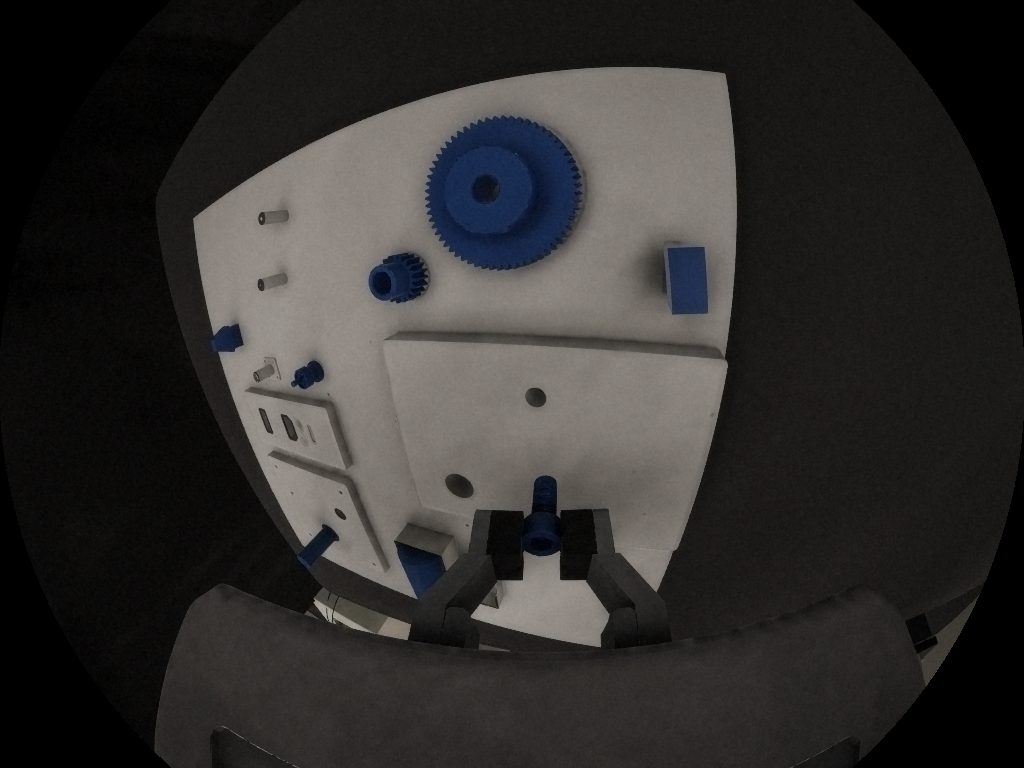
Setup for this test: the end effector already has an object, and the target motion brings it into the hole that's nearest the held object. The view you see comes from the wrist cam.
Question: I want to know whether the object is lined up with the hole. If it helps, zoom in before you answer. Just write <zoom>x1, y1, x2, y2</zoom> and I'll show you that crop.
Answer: <zoom>450, 320, 710, 580</zoom>
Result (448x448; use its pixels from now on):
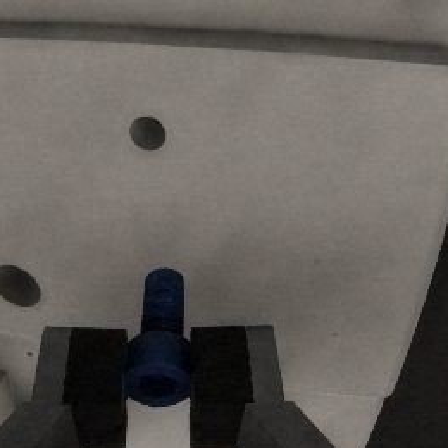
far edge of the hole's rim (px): (141, 148)
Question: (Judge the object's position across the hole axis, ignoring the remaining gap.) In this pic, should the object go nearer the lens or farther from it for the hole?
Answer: Nearer
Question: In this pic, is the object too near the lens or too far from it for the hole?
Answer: Too far
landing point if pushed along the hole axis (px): (194, 203)
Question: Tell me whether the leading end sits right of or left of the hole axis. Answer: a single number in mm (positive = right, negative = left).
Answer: +17.6
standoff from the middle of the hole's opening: 30.3 mm
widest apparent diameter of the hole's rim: 37 px
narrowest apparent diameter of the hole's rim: 32 px
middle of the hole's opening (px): (147, 133)
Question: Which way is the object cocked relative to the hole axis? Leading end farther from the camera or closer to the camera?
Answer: farther
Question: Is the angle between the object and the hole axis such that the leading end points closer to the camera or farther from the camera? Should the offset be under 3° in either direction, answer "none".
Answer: farther
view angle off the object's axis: 41°
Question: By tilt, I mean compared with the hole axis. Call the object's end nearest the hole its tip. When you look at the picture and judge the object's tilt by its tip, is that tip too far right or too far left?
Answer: The tip is too far left.
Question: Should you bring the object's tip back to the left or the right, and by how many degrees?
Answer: The right, 11°
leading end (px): (164, 280)
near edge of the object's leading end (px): (171, 266)
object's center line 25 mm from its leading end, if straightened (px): (129, 366)
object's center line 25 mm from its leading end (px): (158, 370)
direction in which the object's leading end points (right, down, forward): [0.12, -0.42, 0.90]
